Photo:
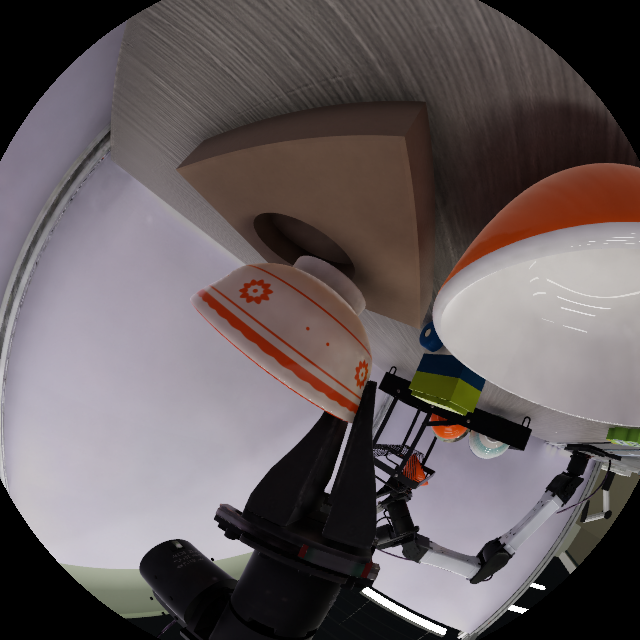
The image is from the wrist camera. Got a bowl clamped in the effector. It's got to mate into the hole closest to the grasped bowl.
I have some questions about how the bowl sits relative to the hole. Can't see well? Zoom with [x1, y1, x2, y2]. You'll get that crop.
[200, 120, 510, 430]
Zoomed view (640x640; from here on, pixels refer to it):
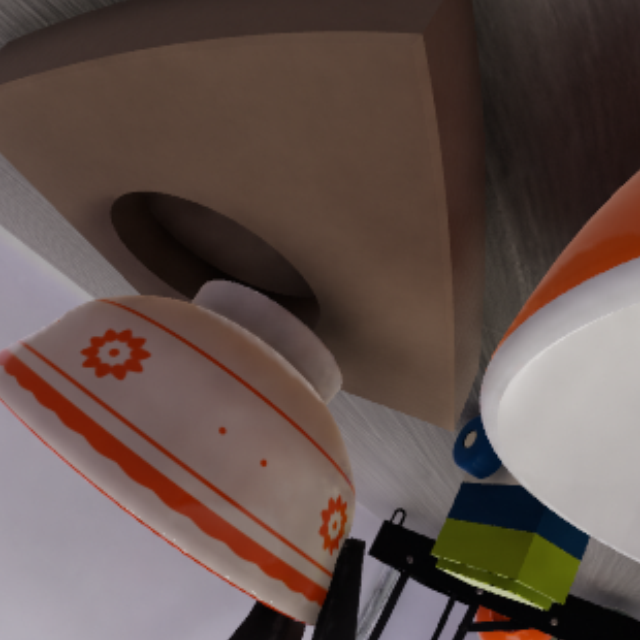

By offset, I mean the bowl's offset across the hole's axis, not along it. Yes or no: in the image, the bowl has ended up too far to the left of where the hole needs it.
No

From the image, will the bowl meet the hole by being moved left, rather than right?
Yes

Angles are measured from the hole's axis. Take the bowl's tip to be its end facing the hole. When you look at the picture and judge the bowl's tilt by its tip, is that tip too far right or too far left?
The tip is too far right.

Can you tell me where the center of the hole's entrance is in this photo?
x=211, y=270

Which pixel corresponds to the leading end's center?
x=271, y=337

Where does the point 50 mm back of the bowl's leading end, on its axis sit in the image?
x=168, y=474

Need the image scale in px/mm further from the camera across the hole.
1.2

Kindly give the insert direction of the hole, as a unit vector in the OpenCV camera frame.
[0.46, -0.87, 0.16]

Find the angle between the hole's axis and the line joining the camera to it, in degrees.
69°

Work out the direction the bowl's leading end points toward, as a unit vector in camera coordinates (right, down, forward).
[0.58, -0.79, 0.19]

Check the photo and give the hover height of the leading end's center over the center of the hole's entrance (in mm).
9 mm

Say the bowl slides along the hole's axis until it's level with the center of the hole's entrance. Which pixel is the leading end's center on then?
x=285, y=311
